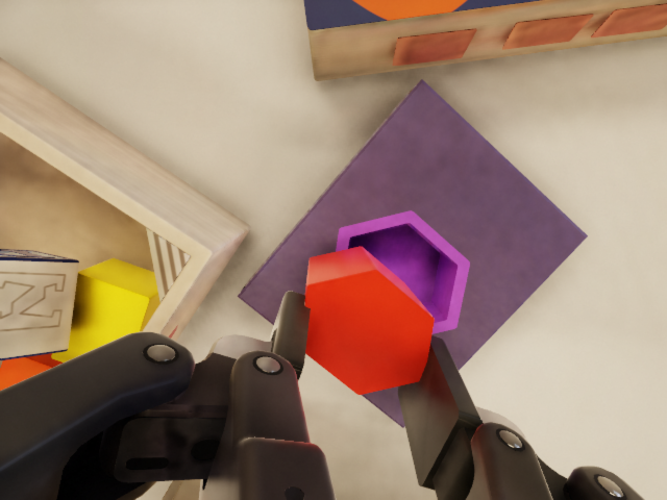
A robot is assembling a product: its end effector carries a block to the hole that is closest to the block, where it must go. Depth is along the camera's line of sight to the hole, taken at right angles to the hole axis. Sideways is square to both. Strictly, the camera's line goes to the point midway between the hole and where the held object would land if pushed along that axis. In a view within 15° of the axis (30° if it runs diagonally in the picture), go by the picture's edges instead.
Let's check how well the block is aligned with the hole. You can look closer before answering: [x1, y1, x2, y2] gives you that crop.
[120, 100, 500, 480]
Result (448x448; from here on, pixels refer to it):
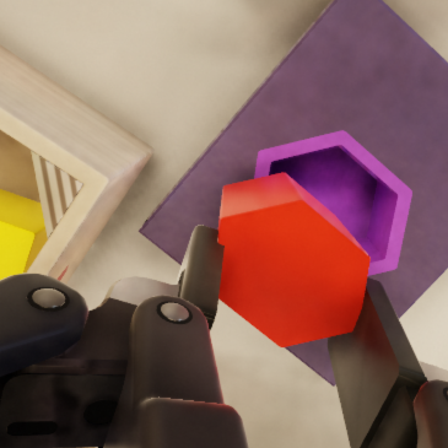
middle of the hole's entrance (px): [329, 211]
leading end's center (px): [276, 229]
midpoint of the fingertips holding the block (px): [277, 287]
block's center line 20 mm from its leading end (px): [282, 249]
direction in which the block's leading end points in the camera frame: [-0.04, -0.17, 0.98]
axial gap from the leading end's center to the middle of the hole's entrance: 2.4 mm
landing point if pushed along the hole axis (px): [275, 227]
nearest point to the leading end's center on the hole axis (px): [330, 213]
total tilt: 1°
